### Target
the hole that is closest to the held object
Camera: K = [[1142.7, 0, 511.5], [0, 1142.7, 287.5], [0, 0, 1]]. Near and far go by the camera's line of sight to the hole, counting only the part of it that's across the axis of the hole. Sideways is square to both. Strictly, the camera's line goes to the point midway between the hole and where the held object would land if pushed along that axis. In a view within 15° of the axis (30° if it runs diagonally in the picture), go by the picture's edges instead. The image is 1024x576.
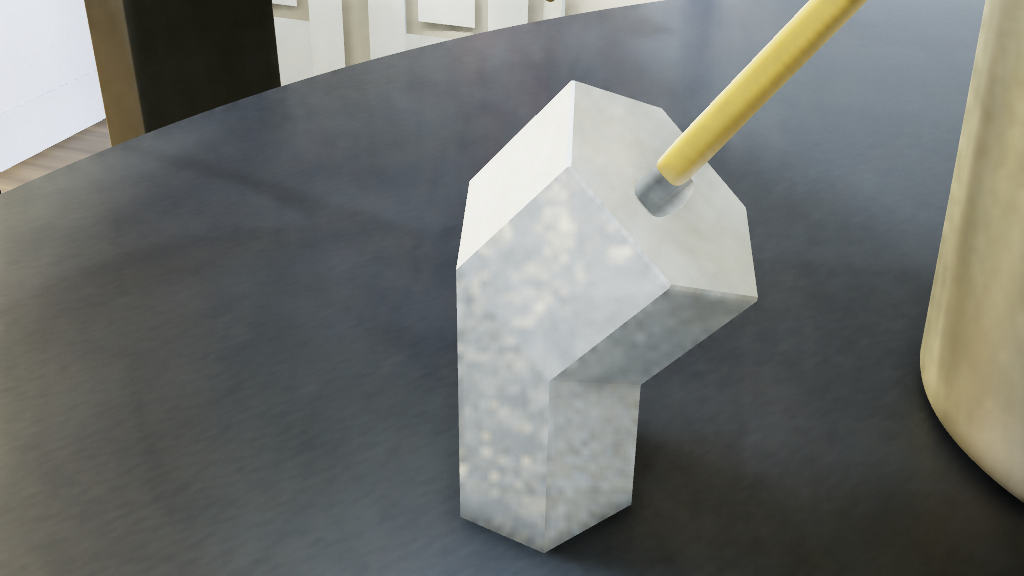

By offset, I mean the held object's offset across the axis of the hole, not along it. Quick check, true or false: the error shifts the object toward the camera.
True
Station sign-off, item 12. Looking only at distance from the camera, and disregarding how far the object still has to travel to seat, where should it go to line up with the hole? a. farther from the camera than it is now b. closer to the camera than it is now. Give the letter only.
a
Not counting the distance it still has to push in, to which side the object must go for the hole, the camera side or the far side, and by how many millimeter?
To the far side, 0.7 mm.
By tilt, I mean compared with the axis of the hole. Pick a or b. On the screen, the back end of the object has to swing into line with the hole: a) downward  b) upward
a
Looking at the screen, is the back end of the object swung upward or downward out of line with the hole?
upward
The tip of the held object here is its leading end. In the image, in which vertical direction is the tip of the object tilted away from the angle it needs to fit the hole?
Down
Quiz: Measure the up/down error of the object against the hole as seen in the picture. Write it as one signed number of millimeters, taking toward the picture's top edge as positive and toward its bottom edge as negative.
+1.6 mm
